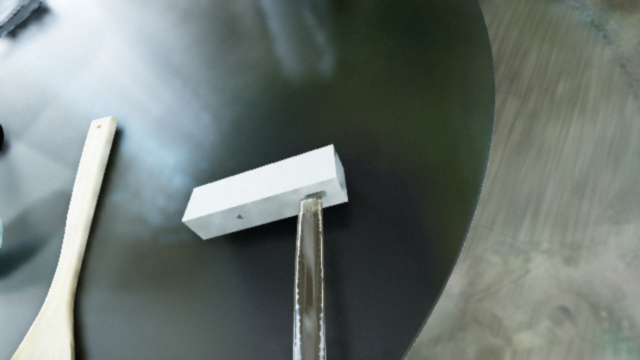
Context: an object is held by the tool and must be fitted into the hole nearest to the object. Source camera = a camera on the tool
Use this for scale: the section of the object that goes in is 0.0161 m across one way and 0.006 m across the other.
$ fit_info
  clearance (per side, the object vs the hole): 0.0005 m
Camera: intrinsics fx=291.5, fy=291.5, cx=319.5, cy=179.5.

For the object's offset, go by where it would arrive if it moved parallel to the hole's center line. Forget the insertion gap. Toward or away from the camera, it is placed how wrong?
Too much toward the camera
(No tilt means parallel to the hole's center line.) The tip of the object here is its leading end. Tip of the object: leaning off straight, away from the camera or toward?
Away
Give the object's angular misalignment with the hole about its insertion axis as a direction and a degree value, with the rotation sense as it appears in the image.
clockwise 8 deg
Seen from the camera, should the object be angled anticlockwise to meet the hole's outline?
Yes
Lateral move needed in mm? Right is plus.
3 mm
